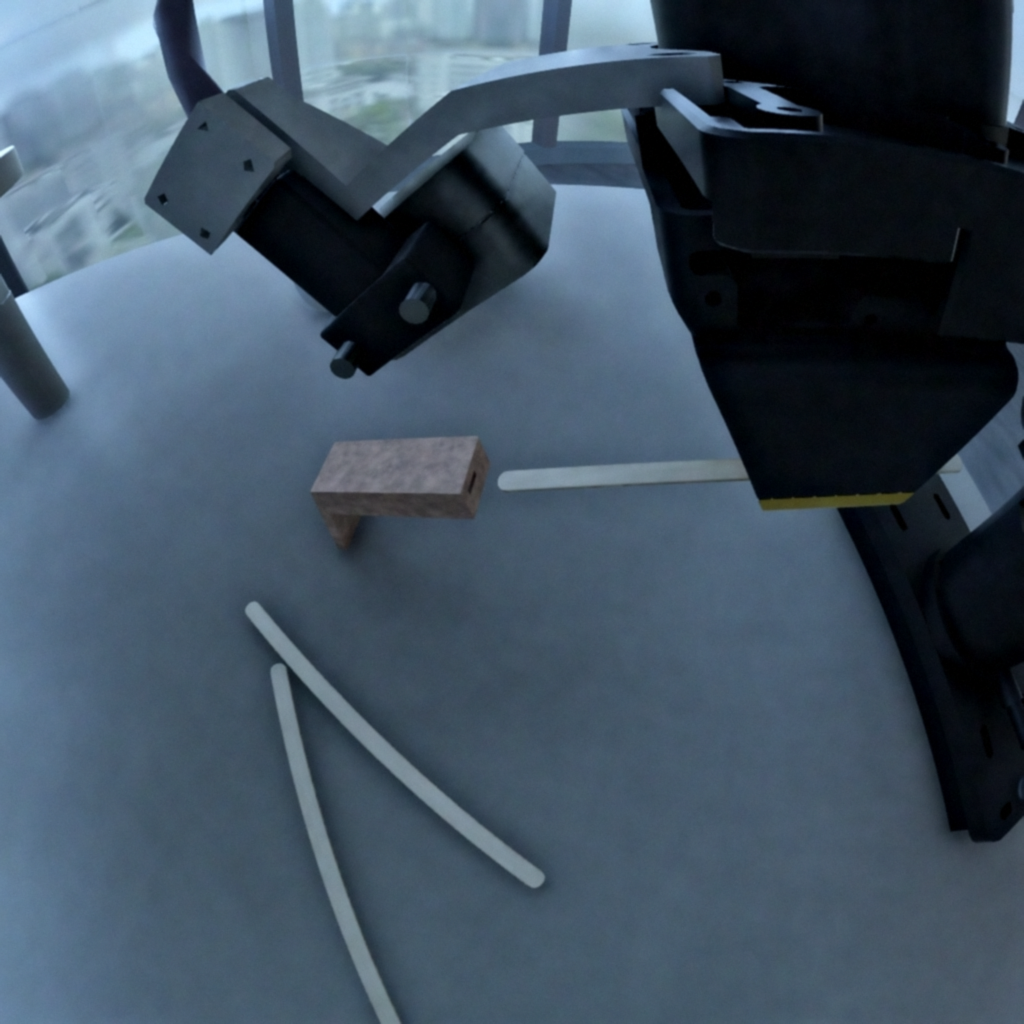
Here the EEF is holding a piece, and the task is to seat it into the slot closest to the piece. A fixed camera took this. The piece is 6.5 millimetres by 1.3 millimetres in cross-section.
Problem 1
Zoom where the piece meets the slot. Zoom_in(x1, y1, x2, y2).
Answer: zoom_in(460, 400, 620, 560)
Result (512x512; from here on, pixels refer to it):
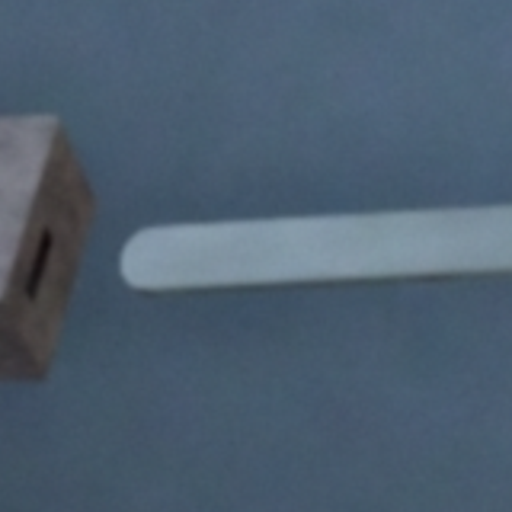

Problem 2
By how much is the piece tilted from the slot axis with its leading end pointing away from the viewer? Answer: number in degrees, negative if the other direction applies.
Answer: -3.8

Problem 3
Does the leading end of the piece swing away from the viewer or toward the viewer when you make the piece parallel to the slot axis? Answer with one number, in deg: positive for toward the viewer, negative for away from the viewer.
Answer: -3.8

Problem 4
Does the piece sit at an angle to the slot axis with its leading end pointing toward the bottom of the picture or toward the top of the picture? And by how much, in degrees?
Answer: Down, 3.9°

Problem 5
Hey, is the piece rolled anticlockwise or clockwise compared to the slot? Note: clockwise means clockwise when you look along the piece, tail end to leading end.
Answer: Anticlockwise

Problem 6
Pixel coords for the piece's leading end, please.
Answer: (122, 263)

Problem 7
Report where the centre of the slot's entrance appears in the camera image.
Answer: (39, 264)

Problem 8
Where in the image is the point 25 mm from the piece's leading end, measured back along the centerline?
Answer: (405, 246)

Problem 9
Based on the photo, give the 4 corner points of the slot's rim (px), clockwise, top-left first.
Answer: (45, 224), (52, 239), (33, 305), (25, 290)

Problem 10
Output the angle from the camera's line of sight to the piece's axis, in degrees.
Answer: 73.7°

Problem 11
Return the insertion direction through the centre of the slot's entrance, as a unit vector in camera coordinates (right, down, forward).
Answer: [-0.95, -0.03, 0.32]

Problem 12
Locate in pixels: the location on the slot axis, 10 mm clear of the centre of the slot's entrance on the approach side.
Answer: (143, 265)

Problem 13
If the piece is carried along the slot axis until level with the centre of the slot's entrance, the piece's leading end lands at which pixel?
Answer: (37, 262)
